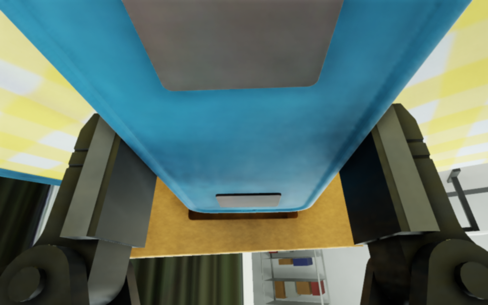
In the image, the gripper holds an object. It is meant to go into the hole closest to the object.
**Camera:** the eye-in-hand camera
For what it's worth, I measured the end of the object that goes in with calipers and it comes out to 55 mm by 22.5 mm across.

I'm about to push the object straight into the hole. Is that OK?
No. Swing the object's rear end 16° to the right and 4° toward the bottom of the picture, pivoting on its leading end. Twist it 3° anticlockwise, as seen from its rear end. Then guide it straight in.

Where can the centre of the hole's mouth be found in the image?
(245, 195)

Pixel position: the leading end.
(249, 190)

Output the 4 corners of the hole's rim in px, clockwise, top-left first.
(190, 171), (292, 174), (298, 218), (188, 220)

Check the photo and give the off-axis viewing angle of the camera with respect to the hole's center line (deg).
19°

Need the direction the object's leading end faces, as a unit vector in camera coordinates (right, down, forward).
[0.04, 0.48, 0.88]

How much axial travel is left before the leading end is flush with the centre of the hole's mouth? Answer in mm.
8 mm

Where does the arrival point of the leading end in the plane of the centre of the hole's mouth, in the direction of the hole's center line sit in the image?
(245, 194)

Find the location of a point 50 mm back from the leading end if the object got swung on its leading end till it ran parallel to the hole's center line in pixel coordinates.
(290, 148)
